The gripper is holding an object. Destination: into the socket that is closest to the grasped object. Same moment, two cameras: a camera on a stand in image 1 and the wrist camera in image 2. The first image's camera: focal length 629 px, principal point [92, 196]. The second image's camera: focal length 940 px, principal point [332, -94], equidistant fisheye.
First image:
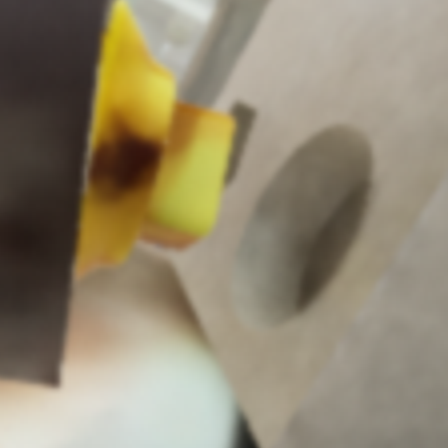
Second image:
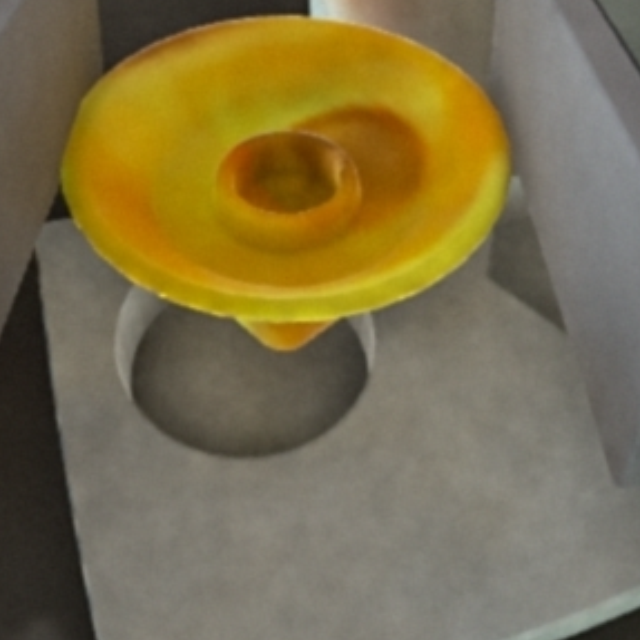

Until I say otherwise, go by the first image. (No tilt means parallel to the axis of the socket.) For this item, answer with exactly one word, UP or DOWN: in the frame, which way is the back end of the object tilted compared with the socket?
DOWN
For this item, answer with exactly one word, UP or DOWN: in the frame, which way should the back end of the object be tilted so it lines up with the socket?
UP
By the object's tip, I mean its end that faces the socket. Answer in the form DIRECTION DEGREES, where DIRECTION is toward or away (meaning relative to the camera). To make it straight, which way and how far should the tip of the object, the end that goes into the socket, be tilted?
away 5
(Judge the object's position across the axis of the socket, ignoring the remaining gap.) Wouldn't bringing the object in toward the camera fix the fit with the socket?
Yes
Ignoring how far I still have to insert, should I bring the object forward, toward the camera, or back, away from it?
I should bring it forward.
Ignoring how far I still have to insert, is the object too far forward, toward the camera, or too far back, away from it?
It's too far back.
